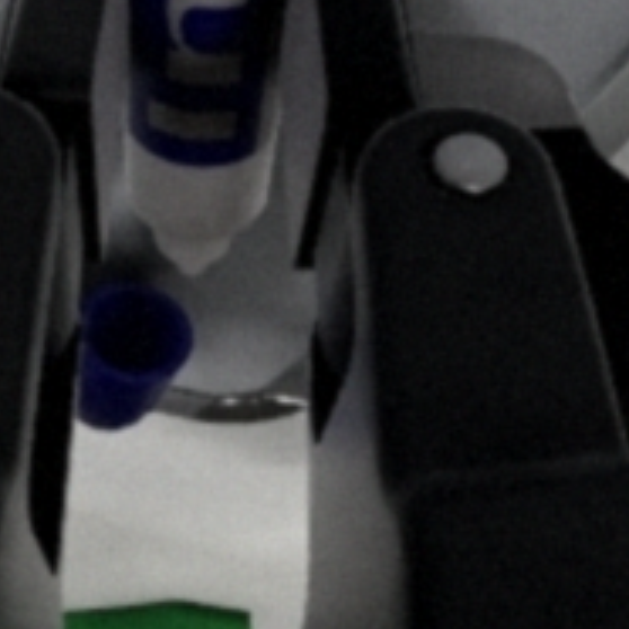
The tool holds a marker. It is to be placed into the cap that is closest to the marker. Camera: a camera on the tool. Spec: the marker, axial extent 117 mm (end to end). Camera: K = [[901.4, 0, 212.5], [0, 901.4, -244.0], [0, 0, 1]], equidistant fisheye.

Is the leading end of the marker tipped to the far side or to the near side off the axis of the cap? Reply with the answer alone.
far side
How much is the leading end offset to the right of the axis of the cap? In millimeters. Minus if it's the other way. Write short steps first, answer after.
Leading end at (191, 263), cap at (134, 331)
Gap along the axis ≈ 21.4 mm
Pushed straight in, it lands at (157, 332)
Its miss has a component of 21.3 px right
Scale that way ≈ 6.56 px/mm
Offset = 21.3 / 6.56 = 3.2 mm
Final answer: 3.2
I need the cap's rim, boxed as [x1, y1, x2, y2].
[85, 291, 182, 373]
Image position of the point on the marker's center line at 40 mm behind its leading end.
(205, 61)
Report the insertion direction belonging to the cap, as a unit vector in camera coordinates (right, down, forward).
[-0.26, 0.88, 0.40]
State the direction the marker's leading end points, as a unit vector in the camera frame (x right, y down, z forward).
[-0.05, 0.91, 0.42]
